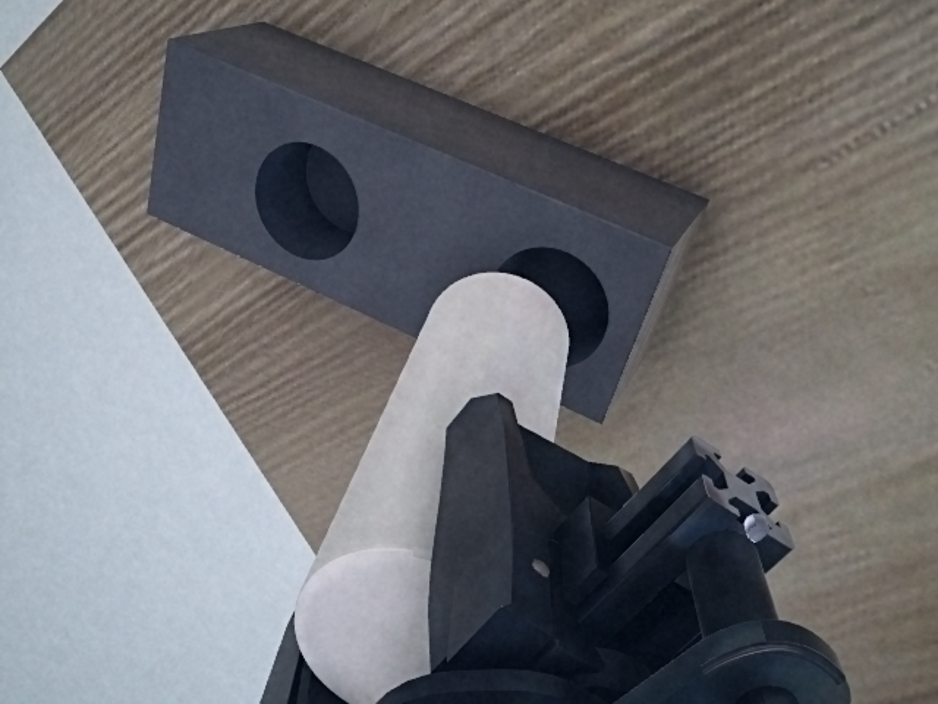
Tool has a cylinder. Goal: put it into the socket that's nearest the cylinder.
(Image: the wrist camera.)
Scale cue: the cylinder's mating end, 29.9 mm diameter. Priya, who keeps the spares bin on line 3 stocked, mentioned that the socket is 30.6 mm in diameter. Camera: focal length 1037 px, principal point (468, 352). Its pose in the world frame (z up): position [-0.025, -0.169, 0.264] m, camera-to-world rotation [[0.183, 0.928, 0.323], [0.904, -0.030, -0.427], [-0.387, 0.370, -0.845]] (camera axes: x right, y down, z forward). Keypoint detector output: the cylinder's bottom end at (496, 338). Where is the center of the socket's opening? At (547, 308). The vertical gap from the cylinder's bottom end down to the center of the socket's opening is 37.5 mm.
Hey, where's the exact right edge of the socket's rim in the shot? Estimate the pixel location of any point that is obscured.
(609, 318)
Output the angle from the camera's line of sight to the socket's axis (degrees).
28
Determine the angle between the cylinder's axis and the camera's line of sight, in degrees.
27
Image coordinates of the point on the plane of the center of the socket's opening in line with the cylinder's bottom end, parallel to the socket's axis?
(555, 281)
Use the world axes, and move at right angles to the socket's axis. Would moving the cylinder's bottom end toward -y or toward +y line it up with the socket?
-y
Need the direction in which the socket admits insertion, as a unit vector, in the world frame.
[0.00, 0.00, -1.00]
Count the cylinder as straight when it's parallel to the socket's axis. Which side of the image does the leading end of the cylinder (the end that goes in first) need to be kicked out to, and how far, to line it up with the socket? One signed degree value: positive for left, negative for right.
-14°
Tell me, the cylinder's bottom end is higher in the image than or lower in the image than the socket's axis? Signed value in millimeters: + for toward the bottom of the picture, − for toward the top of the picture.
-7.2
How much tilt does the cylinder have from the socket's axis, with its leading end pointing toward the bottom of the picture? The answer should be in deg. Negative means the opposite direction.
-4
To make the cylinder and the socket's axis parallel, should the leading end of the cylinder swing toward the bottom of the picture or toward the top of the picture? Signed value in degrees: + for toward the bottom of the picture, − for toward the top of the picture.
4
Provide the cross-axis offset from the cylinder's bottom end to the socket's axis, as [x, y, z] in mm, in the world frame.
[6.7, -3.1, 0.0]
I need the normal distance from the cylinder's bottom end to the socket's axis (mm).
7.4
